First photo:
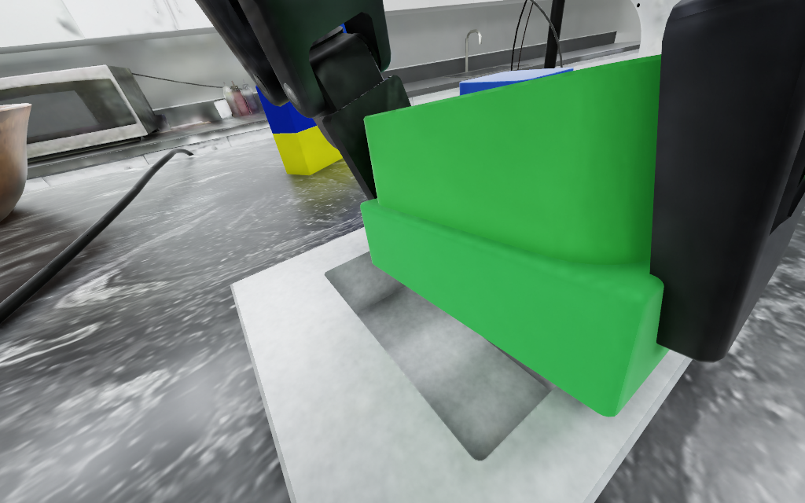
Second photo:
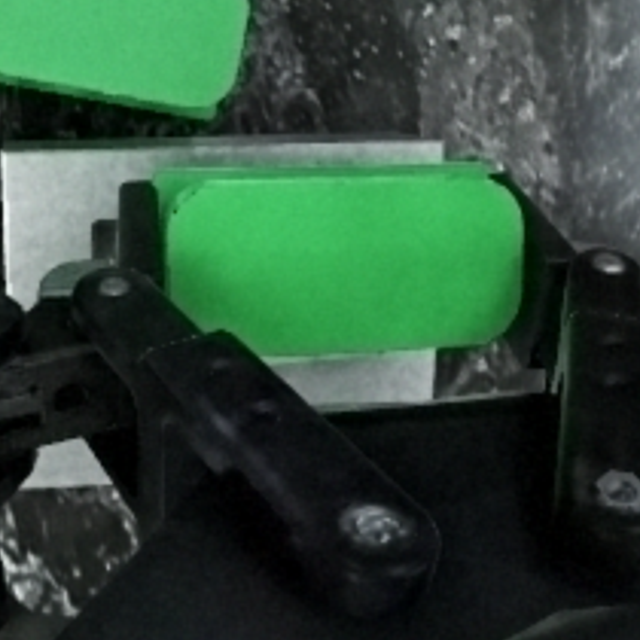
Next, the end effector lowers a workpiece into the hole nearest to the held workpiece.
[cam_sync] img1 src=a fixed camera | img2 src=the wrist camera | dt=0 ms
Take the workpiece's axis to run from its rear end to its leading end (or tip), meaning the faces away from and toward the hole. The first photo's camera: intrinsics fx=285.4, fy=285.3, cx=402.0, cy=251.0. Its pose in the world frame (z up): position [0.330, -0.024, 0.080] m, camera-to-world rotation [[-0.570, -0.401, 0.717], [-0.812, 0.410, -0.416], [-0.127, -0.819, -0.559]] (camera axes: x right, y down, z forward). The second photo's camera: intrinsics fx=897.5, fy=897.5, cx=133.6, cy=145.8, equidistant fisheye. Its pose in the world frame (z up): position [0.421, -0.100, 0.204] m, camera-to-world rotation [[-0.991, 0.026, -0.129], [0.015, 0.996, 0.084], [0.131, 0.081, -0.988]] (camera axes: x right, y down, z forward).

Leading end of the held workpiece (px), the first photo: [491, 281]
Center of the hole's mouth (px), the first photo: [428, 302]
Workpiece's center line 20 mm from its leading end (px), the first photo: [490, 197]
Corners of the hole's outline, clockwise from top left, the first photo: [322, 273], [406, 233], [593, 347], [478, 465]
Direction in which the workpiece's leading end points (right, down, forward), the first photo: [0.14, 0.90, 0.41]
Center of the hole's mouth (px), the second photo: [248, 291]
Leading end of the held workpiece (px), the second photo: [310, 243]
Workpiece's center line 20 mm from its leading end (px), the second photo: [330, 255]
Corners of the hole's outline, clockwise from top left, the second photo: [91, 219], [394, 206], [388, 353], [95, 376]
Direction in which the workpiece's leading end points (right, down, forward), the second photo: [0.02, 0.00, 1.00]
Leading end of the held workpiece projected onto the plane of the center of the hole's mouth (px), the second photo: [299, 237]
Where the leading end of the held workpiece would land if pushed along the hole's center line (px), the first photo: [490, 303]
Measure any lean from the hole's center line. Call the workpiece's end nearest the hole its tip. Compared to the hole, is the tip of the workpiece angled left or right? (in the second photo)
Right.
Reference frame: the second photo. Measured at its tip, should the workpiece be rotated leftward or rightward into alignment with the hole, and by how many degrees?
Leftward, 8°
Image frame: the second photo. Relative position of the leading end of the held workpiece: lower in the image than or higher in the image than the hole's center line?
Higher
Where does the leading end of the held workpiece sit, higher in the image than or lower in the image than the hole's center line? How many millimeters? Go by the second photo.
11 mm higher
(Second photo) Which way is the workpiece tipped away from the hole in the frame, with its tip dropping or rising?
dropping
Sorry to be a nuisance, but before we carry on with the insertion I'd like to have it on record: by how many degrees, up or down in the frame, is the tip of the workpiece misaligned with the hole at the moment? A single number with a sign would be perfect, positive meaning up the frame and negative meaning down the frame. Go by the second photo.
-5°
